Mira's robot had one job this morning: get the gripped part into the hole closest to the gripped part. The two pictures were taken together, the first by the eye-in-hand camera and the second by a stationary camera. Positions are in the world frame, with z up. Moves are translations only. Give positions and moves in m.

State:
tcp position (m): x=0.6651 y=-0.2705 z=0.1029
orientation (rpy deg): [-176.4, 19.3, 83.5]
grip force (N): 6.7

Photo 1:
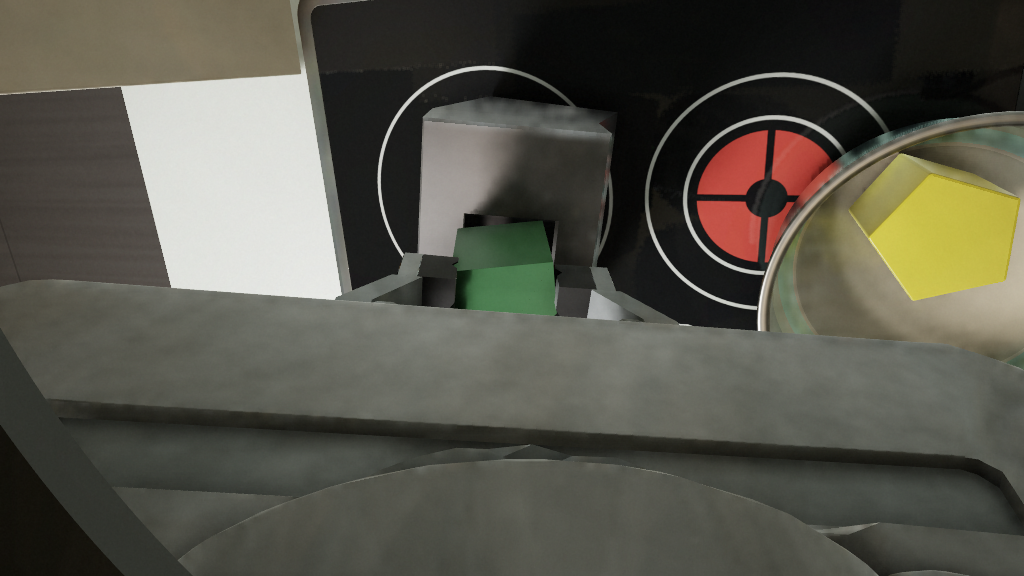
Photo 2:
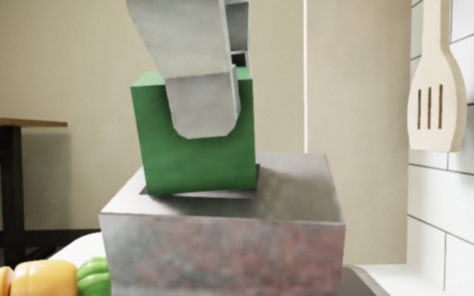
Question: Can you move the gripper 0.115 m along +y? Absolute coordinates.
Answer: x=0.6651 y=-0.1555 z=0.1029
